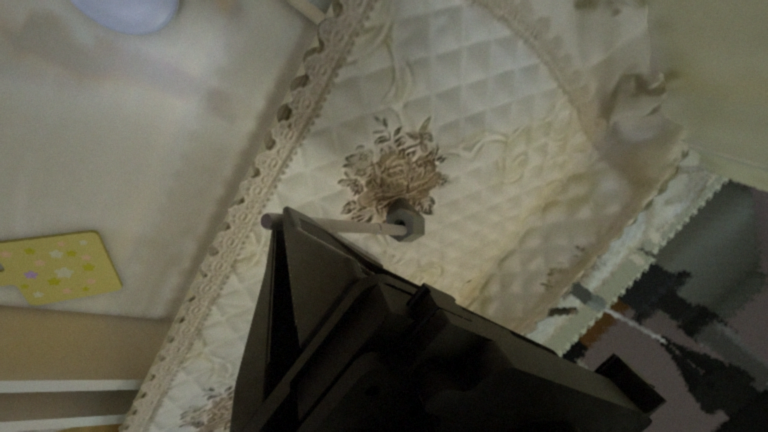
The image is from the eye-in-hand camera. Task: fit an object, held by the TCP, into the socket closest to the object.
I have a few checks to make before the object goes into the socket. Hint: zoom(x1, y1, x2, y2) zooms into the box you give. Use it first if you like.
zoom(350, 170, 450, 270)
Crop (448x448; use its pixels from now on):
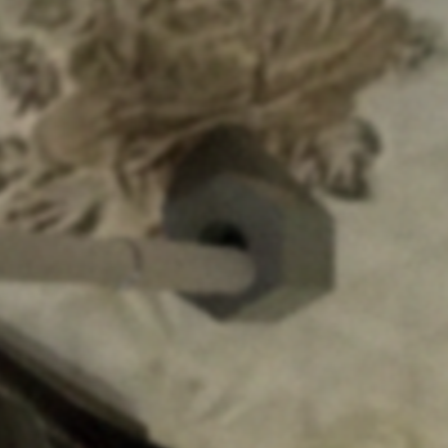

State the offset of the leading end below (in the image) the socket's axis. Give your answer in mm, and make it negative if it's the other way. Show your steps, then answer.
Leading end at (234, 270), socket at (220, 247)
Gap along the axis ≈ 2.6 mm
Pushed straight in, it lands at (239, 271)
Its miss has a component of 22.1 px toward the bottom of the picture
Scale that way ≈ 5.34 px/mm
Offset = 22.1 / 5.34 = 4.1 mm
=> 4.1

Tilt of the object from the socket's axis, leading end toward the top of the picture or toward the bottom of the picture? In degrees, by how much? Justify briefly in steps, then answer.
Leading end at (234, 270)
50 mm back along its center line: (115, 262)
If it were straight, that would be at (114, 260)
The difference has a component of 2.3 px toward the bottom of the picture
At about 6.57 px/mm, that's 2.3 / 6.57 = 0.4 mm
Its tail end leans asin(0.4 / 50) = 0° that way
=> 0°

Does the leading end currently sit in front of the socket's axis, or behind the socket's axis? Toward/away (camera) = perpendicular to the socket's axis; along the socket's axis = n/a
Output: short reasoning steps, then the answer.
Leading end at (234, 270), socket at (220, 247)
Gap along the axis ≈ 2.6 mm
Pushed straight in, it lands at (239, 271)
Its miss has a component of 20.9 px toward the viewer
Scale that way ≈ 4.97 px/mm
Offset = 20.9 / 4.97 = 4.2 mm
=> In front
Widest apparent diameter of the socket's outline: 54 px
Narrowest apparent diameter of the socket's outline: 49 px
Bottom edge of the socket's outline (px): (218, 273)
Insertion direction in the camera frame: [0.42, 0.07, 0.91]
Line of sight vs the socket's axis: 22°
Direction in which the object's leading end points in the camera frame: [0.41, 0.07, 0.91]
